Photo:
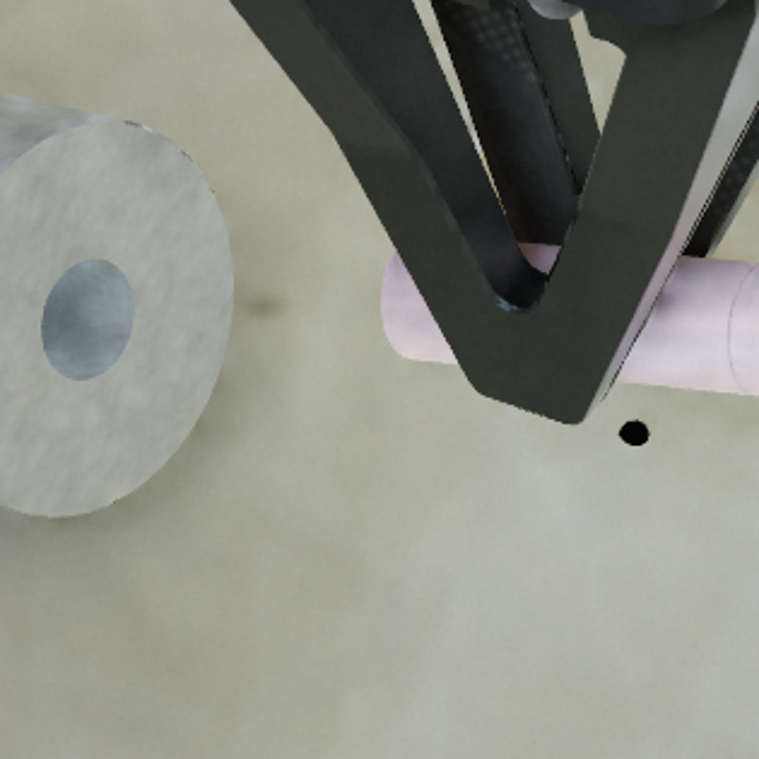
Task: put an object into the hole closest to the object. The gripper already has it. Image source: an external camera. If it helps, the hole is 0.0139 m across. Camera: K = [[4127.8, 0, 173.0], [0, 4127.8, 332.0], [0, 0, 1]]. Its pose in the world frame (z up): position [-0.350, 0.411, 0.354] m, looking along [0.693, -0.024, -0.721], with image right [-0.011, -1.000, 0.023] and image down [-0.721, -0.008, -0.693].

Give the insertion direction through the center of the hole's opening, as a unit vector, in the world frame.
[0.64, 0.66, -0.40]

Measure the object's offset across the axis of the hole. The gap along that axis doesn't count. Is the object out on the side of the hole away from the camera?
Yes

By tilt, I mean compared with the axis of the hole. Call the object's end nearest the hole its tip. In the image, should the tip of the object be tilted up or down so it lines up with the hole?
up

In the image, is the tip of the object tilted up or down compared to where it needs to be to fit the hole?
down

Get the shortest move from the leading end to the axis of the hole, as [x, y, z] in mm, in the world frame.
[-10.0, 7.0, -4.2]

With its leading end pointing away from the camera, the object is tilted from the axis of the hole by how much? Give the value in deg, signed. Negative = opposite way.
-9.1
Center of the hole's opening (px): (88, 319)
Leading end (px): (412, 296)
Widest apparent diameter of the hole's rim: 123 px
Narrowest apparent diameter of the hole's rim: 90 px
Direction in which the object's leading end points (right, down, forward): [-0.80, -0.08, 0.59]
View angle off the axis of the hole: 43.0 degrees

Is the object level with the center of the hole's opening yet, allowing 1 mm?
No
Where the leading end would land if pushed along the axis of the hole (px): (151, 231)
